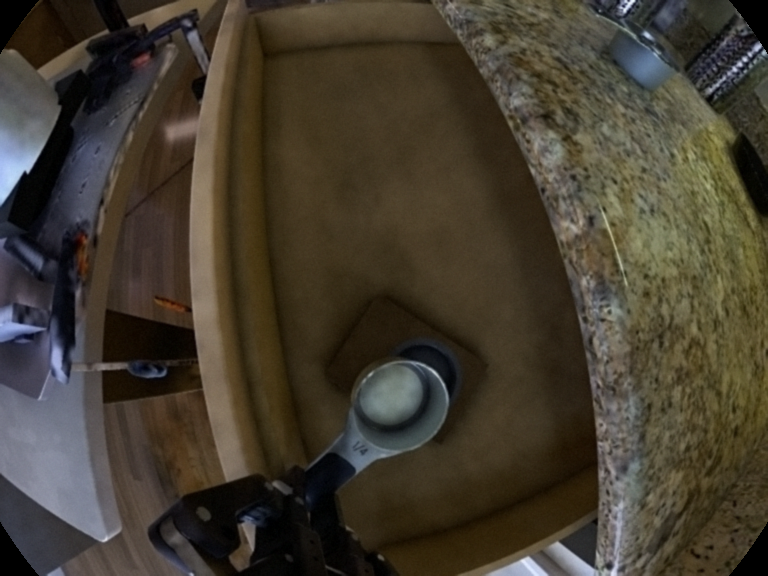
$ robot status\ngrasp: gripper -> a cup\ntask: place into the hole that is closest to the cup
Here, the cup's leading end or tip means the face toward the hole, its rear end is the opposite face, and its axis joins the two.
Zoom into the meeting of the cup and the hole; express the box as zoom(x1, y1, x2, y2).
zoom(250, 270, 490, 510)
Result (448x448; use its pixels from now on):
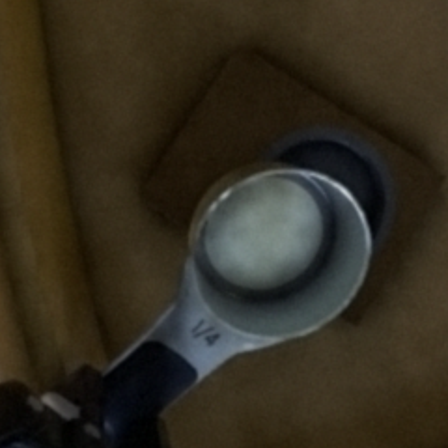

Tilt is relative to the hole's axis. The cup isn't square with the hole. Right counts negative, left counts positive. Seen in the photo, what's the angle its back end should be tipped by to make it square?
7°

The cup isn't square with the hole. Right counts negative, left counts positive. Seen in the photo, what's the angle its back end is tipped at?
-7°

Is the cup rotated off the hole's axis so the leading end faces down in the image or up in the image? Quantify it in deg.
up, 11°

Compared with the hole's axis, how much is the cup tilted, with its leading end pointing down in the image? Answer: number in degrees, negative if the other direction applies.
-11

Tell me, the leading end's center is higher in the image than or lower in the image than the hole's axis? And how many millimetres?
lower, 7.2 mm

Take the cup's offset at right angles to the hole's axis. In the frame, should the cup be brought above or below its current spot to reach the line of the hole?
Above

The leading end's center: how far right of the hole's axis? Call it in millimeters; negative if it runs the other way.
-29.5
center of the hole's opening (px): (322,203)
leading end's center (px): (264,234)
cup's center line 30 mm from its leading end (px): (288,264)
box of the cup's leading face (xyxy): [189, 161, 335, 301]
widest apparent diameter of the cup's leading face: 150 px
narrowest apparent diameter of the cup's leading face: 136 px
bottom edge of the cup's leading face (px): (261,301)
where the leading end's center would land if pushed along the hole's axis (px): (253,221)
